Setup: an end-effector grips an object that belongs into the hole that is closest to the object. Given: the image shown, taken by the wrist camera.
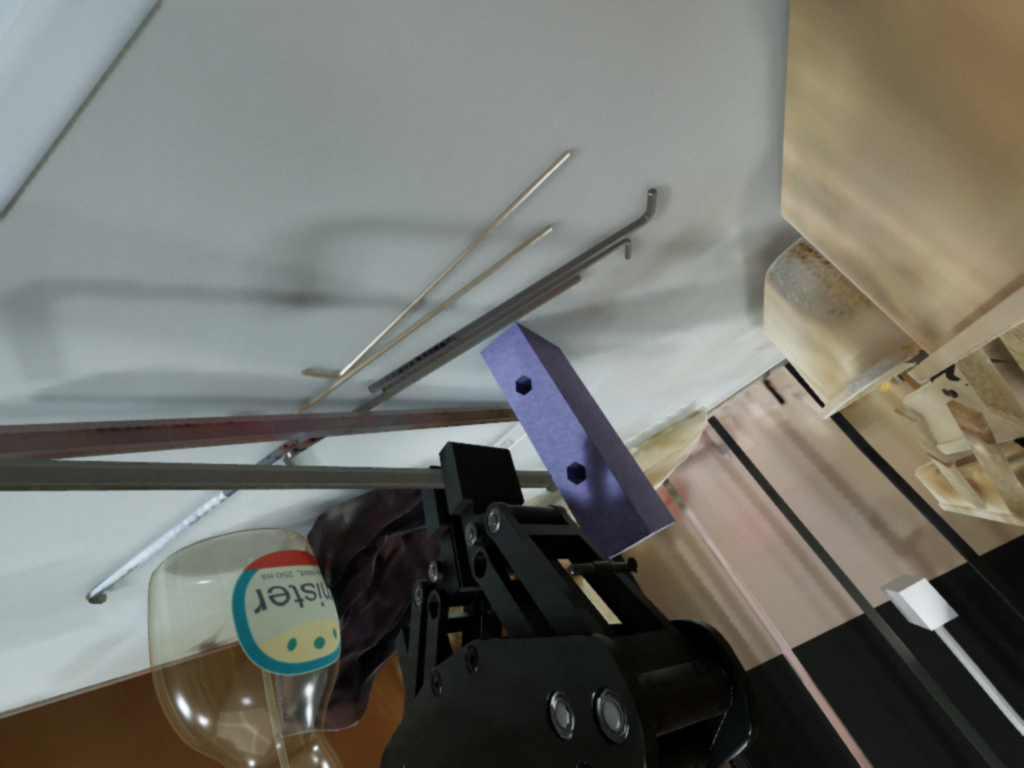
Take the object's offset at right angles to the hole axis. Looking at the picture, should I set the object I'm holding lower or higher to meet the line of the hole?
higher
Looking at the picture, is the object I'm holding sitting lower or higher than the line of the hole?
lower
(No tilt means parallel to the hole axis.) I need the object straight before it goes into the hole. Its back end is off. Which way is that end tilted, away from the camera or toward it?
Away from the camera.
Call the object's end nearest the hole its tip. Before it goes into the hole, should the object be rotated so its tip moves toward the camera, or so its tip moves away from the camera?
It should be rotated so its tip moves away from the camera.
